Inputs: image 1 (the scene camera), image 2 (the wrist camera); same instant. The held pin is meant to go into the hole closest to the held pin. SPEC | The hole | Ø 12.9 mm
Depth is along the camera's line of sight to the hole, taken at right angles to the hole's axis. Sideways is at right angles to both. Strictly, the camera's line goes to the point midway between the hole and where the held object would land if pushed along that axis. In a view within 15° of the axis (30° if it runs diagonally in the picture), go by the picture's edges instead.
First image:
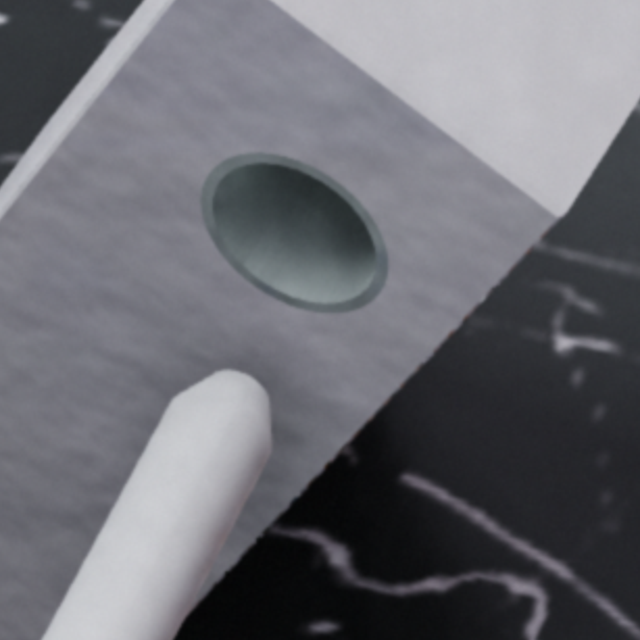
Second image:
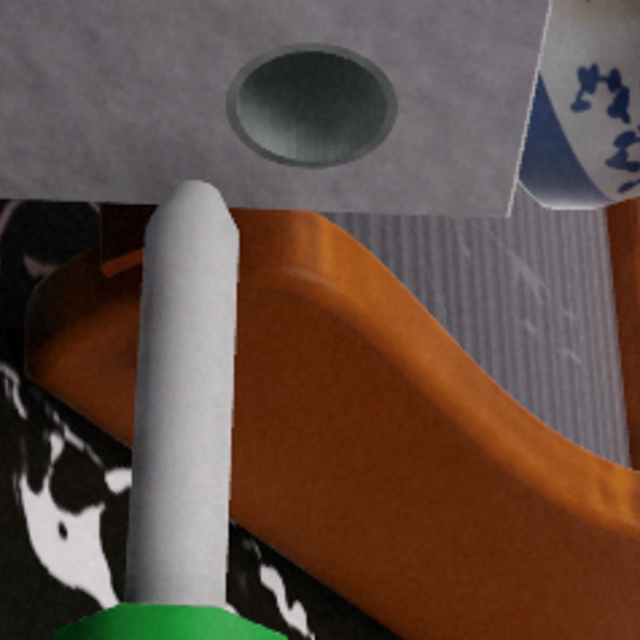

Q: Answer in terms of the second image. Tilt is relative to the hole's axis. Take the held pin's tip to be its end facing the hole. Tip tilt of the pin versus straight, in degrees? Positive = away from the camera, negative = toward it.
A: -5°
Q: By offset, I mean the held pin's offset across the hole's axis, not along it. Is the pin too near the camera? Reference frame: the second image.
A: No
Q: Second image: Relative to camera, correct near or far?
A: Near
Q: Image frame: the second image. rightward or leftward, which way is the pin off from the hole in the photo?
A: leftward
